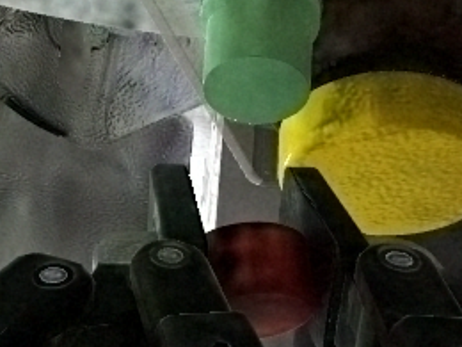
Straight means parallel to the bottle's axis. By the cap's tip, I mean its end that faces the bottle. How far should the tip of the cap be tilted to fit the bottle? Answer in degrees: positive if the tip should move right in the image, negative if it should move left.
+10°
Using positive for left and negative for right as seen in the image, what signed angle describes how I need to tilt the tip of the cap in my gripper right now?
-10°
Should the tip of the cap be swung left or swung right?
It should be swung right.
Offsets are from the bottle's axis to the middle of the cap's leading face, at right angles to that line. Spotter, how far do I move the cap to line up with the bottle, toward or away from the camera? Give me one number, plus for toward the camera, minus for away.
+12 mm
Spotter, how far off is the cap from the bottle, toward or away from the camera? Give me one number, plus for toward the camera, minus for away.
-12 mm
